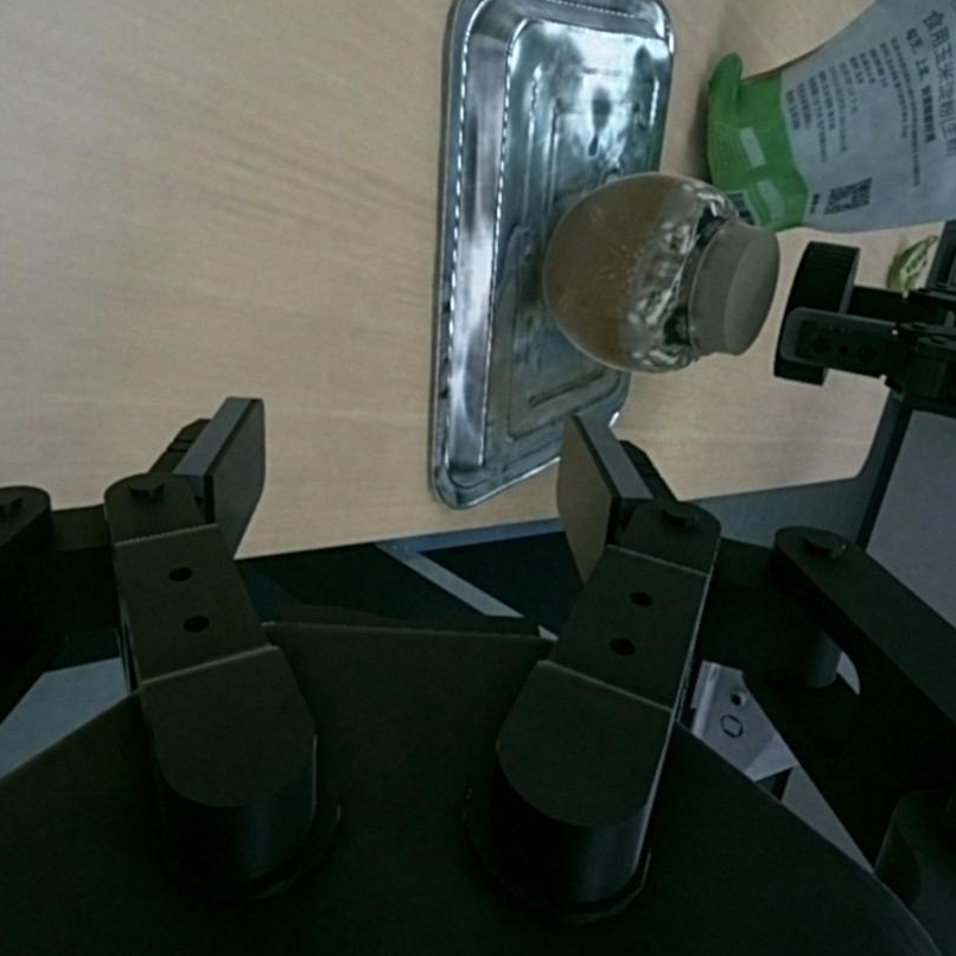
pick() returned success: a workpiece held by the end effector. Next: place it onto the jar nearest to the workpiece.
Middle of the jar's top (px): (753, 293)
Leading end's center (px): (792, 309)
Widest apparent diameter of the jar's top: 132 px
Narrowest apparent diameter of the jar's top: 45 px
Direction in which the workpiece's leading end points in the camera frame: [-0.82, -0.23, 0.53]
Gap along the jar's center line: 7.2 mm
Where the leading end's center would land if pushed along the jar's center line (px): (776, 306)
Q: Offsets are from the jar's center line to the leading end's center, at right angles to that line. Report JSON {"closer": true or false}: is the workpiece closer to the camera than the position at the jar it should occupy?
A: {"closer": false}
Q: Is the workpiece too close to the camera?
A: No.
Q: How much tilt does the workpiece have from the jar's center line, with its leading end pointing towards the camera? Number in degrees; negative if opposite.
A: 10
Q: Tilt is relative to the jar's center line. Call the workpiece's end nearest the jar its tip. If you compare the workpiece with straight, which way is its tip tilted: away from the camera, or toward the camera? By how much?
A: Toward the camera, 10 degrees
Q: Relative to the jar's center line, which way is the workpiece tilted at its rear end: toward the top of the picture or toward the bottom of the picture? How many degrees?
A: Up, 1°
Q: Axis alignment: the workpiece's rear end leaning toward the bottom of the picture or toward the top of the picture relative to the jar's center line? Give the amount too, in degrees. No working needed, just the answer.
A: Up, 1°
